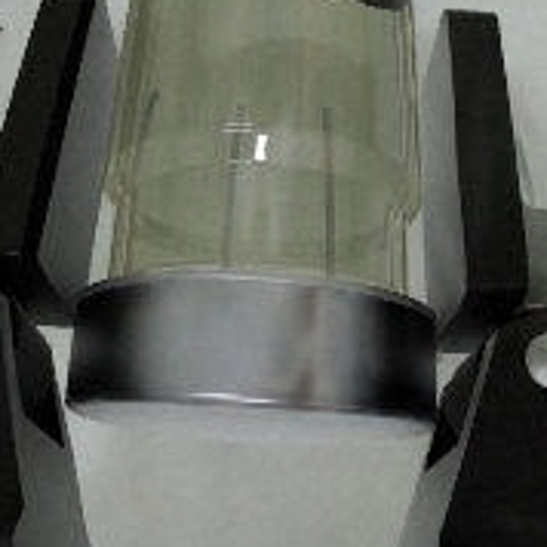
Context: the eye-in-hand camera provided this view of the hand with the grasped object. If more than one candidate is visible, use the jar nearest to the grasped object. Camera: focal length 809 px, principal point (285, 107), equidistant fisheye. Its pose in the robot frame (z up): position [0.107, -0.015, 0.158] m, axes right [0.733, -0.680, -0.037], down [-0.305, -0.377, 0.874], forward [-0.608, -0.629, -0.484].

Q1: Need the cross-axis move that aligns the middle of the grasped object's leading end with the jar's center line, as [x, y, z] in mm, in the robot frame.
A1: [-1.5, -1.5, 0.0]
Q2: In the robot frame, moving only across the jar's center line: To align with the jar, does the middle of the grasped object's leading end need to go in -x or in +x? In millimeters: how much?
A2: -x, 2 mm
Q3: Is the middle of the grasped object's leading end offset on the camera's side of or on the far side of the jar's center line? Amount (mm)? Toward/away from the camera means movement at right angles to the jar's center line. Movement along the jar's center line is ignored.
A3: camera's side, 2 mm
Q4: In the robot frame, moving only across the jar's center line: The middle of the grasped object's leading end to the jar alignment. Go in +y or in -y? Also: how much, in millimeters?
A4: -y, 1 mm
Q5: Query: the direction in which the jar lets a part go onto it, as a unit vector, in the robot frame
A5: [0.00, 0.00, -1.00]
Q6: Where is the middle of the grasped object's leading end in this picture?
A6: (256, 320)
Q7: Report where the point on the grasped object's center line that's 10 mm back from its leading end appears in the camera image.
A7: (251, 399)
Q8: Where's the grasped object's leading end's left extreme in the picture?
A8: (77, 306)
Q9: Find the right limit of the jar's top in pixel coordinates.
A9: (408, 312)
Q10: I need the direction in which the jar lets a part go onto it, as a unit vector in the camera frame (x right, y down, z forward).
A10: [0.04, -0.87, 0.48]
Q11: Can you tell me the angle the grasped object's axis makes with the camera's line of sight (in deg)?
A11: 77°
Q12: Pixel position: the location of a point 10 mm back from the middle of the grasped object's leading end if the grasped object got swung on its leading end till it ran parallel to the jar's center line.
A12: (252, 399)
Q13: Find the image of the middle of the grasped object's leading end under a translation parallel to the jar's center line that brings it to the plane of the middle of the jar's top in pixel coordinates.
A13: (256, 302)
